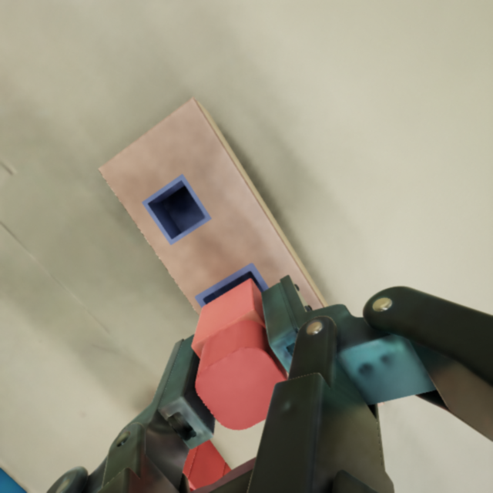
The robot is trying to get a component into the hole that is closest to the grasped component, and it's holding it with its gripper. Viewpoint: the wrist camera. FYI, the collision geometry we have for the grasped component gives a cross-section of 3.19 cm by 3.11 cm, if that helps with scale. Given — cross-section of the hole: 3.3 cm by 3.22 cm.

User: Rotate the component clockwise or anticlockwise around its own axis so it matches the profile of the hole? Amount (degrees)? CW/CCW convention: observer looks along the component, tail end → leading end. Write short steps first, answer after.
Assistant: Across its leading end, its midline runs from (217, 329) to (266, 301)
Matched to the hole, that would run from (218, 330) to (266, 301)
So it's rolled about 1° clockwise
=> 1 degree anticlockwise
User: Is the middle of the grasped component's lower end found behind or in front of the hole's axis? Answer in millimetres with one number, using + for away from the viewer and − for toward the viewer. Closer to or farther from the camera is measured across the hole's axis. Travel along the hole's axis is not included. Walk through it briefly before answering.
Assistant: Leading end at (242, 315), hole at (242, 309)
Gap along the axis ≈ 5.0 mm
Pushed straight in, it lands at (243, 311)
Its miss has a component of 2.2 px away from the viewer
Scale that way ≈ 1.67 px/mm
Offset = 2.2 / 1.67 = 1.3 mm
=> 1.3
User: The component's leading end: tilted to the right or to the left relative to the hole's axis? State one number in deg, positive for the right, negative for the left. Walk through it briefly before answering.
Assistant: Leading end at (242, 315)
50 mm back along its center line: (243, 374)
If it were straight, that would be at (226, 372)
The difference has a component of 16.1 px to the right
At about 2.66 px/mm, that's 16.1 / 2.66 = 6.1 mm
Its tail end leans asin(6.1 / 50) = 7° that way, so its leading end points to the left
=> -7
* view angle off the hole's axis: 25 degrees
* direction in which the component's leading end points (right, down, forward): [-0.02, -0.22, 0.98]
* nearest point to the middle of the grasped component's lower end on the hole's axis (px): (241, 313)
